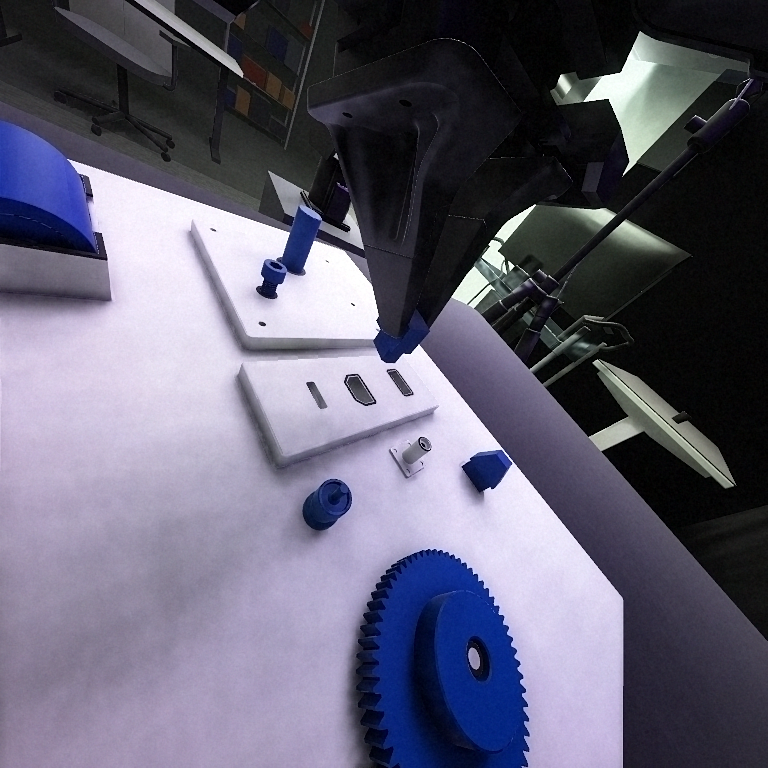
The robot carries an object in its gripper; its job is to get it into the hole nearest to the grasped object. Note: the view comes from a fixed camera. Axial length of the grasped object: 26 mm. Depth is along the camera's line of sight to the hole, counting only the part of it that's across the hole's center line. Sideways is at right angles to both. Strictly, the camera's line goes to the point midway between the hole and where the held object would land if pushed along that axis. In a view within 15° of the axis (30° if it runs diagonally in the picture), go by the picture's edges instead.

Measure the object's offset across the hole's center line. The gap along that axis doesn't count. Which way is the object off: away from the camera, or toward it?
away
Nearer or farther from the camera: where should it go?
nearer
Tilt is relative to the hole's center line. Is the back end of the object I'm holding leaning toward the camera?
Yes.
